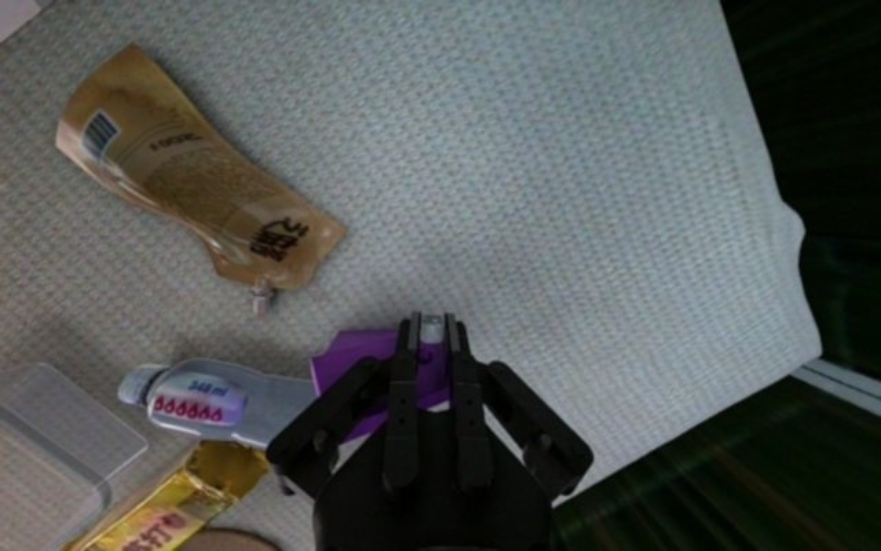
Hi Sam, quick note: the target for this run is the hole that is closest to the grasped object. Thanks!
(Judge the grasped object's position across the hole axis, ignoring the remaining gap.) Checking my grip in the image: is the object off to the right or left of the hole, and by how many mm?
Right, 5.0 mm
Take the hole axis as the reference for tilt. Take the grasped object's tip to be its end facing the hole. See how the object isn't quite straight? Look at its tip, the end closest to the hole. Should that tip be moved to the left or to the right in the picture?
Left
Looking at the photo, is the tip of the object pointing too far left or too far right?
It's pointing too far right.
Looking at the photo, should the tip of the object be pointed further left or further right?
It should be pointed further left.
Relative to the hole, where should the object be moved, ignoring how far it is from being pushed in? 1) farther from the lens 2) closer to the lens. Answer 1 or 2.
1
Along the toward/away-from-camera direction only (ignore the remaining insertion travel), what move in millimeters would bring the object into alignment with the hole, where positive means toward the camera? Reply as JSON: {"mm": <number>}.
{"mm": -2.3}
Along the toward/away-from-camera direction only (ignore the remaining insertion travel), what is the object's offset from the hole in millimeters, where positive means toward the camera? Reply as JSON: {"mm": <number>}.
{"mm": 2.3}
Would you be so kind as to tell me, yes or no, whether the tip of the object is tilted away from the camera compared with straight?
No
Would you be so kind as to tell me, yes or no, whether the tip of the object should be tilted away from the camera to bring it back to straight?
Yes
